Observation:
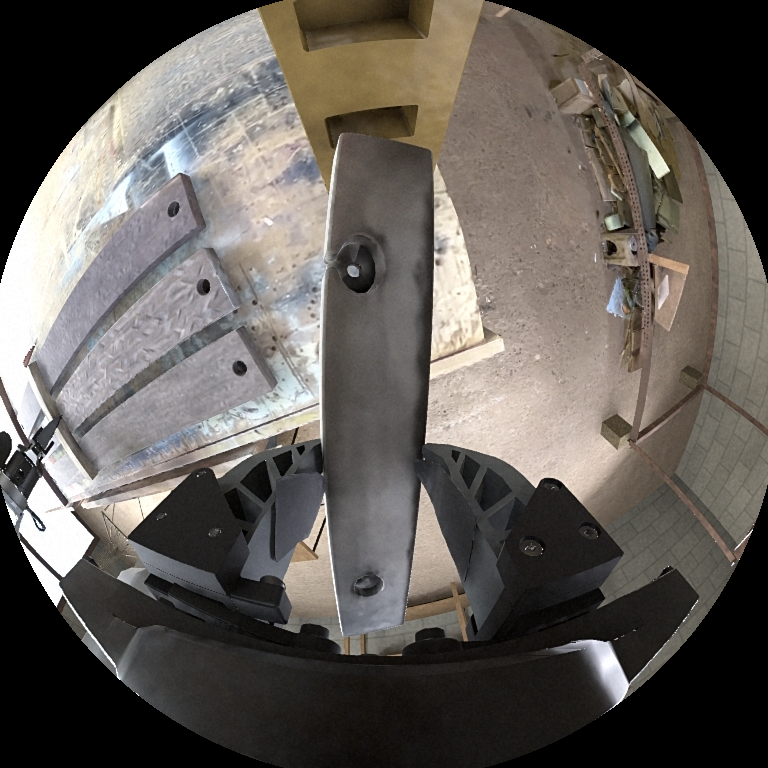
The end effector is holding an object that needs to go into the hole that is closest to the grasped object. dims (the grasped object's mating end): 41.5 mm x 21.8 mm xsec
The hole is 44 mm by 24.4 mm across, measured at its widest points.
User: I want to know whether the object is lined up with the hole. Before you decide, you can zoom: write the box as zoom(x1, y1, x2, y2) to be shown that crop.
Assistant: zoom(130, 40, 570, 480)
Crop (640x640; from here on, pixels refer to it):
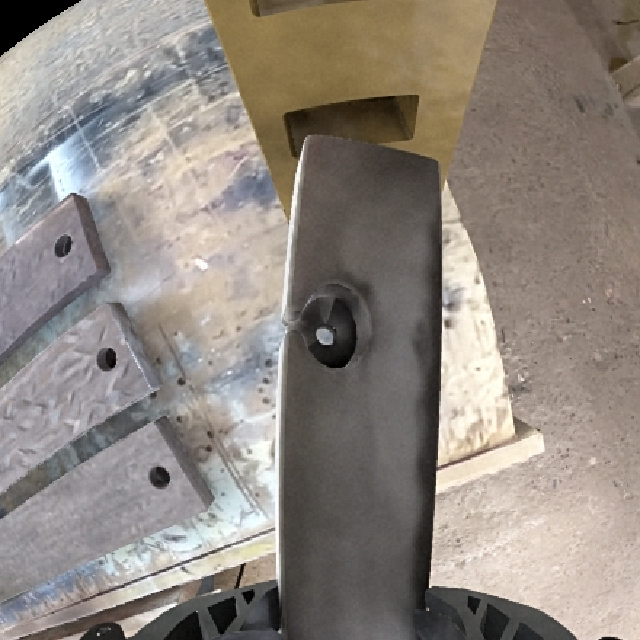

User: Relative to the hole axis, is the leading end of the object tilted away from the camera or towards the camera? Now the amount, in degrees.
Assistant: towards, 1°

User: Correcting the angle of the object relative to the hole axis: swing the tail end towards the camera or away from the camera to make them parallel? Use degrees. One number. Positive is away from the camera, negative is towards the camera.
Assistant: -1

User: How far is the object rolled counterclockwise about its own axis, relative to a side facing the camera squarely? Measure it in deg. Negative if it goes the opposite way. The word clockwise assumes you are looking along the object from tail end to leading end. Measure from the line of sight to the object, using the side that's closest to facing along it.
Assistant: -14

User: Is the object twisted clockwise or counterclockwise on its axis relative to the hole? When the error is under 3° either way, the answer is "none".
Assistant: clockwise

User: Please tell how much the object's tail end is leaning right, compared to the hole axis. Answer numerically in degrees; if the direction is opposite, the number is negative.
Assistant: -14

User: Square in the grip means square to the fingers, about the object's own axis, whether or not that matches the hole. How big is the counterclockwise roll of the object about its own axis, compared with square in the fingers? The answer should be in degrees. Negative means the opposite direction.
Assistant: -16
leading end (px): [364, 160]
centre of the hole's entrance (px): [352, 125]
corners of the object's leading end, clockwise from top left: [306, 131], [437, 155], [411, 187], [297, 170]
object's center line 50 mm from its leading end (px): [359, 298]
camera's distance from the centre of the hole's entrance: 15.3 cm
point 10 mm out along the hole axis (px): [358, 142]
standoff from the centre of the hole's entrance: 19 mm
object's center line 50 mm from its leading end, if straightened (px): [403, 290]
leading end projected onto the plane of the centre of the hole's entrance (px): [352, 124]
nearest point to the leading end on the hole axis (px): [364, 160]
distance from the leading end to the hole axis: 0 mm
